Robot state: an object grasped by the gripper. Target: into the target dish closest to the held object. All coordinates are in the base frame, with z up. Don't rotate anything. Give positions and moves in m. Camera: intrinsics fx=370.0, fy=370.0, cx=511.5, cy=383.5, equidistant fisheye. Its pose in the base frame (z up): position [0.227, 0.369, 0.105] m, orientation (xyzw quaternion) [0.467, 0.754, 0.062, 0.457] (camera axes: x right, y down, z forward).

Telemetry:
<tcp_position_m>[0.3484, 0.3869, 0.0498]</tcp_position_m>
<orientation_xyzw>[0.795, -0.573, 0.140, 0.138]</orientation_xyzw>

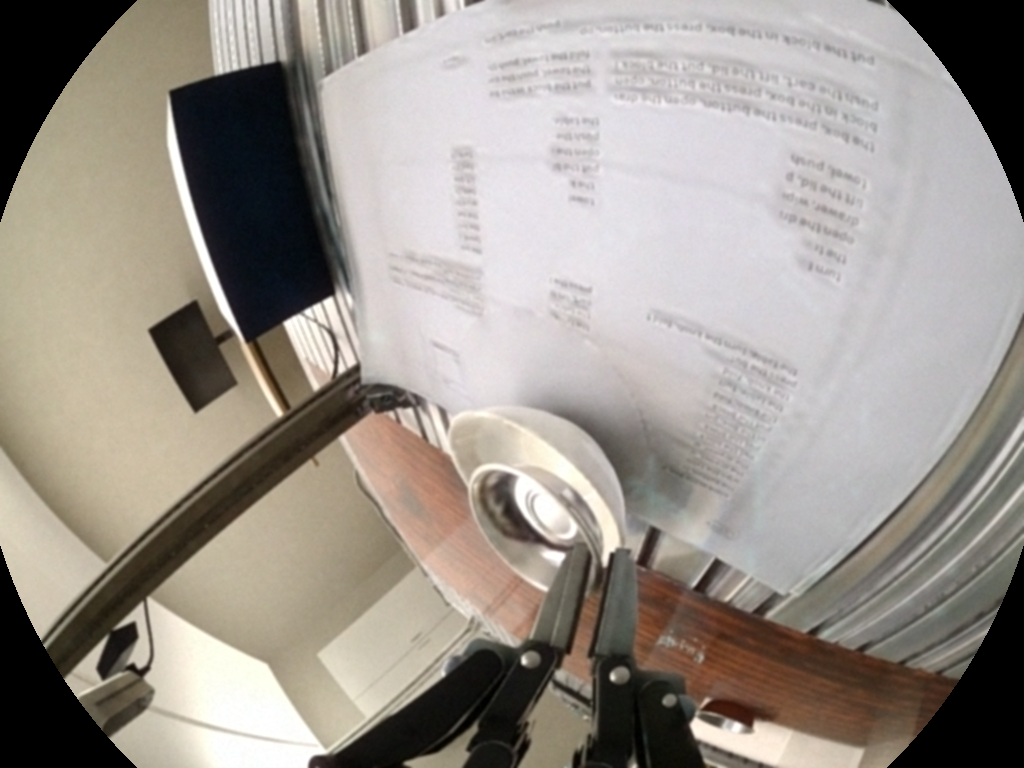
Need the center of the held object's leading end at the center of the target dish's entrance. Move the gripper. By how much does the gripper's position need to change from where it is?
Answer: [0.0217, -0.0152, -0.0077]

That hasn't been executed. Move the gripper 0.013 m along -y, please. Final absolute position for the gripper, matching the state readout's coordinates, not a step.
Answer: [0.3484, 0.3739, 0.0498]
